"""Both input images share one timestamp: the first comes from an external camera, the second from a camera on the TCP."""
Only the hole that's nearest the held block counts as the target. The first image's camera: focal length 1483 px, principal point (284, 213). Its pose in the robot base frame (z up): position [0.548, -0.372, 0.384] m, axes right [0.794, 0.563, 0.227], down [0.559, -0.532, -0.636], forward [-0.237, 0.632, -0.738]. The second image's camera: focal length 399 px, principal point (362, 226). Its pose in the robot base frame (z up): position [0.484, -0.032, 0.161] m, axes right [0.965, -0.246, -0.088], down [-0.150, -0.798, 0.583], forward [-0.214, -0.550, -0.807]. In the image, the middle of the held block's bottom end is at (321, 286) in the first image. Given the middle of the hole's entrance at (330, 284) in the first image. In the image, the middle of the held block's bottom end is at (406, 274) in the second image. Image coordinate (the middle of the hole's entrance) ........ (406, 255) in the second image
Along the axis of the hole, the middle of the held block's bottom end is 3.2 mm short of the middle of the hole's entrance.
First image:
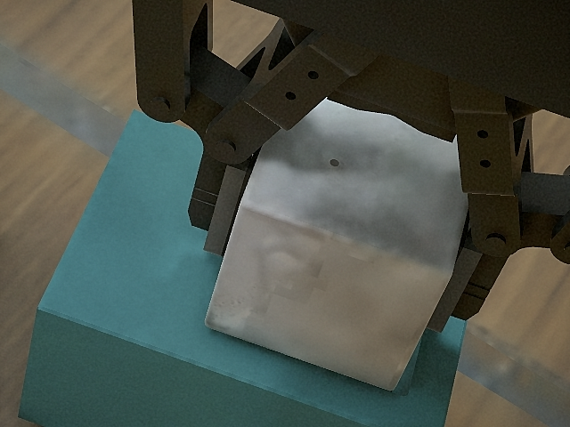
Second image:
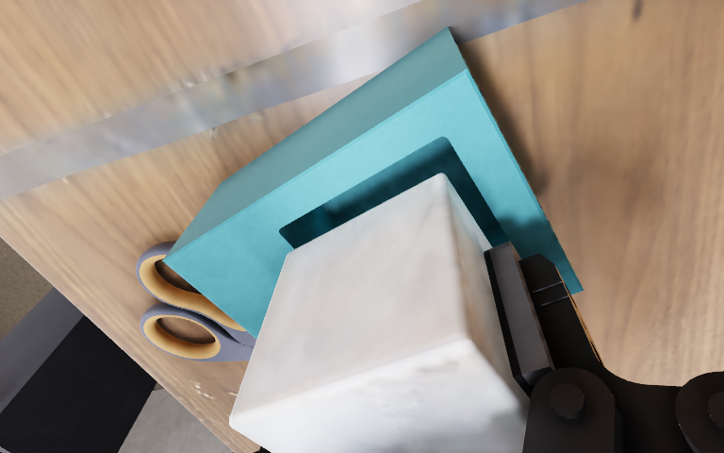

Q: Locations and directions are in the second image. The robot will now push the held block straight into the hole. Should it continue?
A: No. Move the held block 5.1 mm toward the camera. Then guide it straight in.
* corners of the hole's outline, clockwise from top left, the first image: (260, 180), (444, 246), (407, 397), (205, 326)
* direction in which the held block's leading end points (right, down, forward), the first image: [-0.21, 0.62, 0.75]
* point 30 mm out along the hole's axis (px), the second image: (406, 333)
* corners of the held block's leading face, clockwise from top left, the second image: (285, 252), (443, 168), (525, 296), (382, 347)
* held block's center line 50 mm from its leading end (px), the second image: (408, 440)
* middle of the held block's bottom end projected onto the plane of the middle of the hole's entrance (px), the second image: (406, 268)
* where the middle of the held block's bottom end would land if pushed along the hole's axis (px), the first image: (318, 292)

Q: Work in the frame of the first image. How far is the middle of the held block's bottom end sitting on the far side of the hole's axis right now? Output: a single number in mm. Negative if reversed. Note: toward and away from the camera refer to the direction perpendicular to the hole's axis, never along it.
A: -4.6

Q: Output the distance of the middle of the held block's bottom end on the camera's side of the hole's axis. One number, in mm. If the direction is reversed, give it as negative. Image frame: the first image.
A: +4.6
